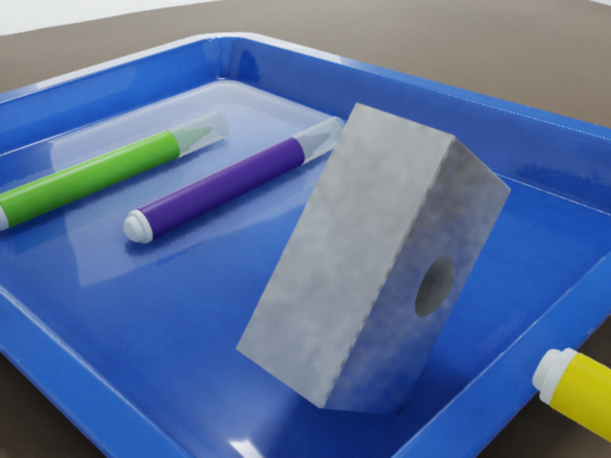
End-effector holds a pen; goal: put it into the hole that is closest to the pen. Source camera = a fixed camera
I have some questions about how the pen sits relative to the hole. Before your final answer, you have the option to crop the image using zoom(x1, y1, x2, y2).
zoom(241, 88, 611, 458)
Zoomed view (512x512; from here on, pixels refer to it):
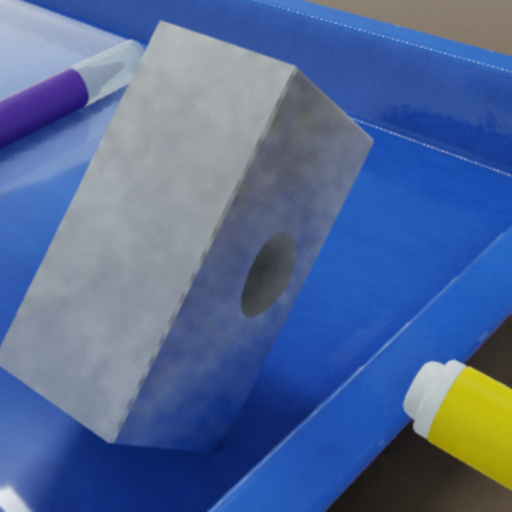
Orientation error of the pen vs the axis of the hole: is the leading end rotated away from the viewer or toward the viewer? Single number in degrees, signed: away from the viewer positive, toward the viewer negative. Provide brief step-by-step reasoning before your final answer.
If it were straight, the pen would be seen about 74° from end-on
It's seen about 80° from end-on
Its rear end leans 80 - 74 = 6° away from the viewer, so its leading end points toward the viewer
So: -6
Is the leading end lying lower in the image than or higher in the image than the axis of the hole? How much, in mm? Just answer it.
6.1 mm lower
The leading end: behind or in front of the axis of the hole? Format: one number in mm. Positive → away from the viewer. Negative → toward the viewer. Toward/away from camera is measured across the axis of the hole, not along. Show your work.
Leading end at (415, 383), hole at (269, 274)
Gap along the axis ≈ 37.7 mm
Pushed straight in, it lands at (250, 297)
Its miss has a component of 7.2 px toward the viewer
Scale that way ≈ 2.11 px/mm
Offset = 7.2 / 2.11 = 3.4 mm
So: -3.4
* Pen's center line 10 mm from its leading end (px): (466, 412)
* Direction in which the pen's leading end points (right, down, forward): [-0.75, -0.42, 0.51]
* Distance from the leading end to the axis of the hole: 7.0 mm
